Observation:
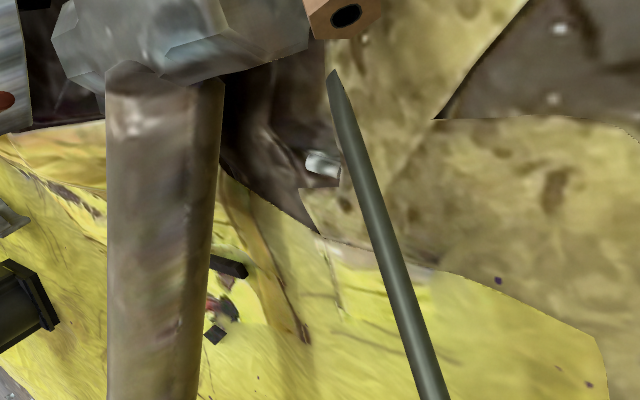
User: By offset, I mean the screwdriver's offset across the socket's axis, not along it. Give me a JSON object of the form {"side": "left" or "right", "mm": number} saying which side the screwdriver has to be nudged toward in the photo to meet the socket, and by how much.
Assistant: {"side": "right", "mm": 7.0}
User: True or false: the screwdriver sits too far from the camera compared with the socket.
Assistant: True
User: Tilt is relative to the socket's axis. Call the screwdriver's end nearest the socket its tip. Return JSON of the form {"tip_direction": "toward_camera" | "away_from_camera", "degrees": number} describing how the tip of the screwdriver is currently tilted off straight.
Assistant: {"tip_direction": "away_from_camera", "degrees": 8}
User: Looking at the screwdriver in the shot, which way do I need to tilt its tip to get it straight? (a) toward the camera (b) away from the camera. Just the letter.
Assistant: a
